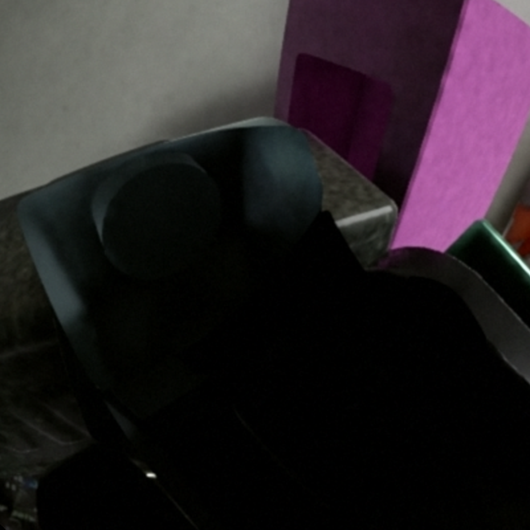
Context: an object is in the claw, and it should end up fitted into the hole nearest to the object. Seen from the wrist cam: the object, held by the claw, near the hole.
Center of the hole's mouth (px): (319, 171)

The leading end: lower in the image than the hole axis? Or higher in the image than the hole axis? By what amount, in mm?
19.9 mm lower

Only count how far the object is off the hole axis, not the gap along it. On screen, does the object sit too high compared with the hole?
No
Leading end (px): (333, 259)
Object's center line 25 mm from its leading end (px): (222, 296)
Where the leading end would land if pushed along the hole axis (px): (352, 251)

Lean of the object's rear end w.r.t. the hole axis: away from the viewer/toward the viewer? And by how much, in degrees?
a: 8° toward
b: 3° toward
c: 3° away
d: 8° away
d

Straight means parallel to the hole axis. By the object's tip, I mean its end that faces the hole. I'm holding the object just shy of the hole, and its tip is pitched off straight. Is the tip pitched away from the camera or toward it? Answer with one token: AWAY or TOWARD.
TOWARD
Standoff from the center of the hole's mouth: 5.5 mm
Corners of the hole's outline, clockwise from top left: (297, 50), (396, 86), (343, 289), (278, 219)

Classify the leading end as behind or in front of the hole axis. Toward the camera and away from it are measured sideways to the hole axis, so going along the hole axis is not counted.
In front
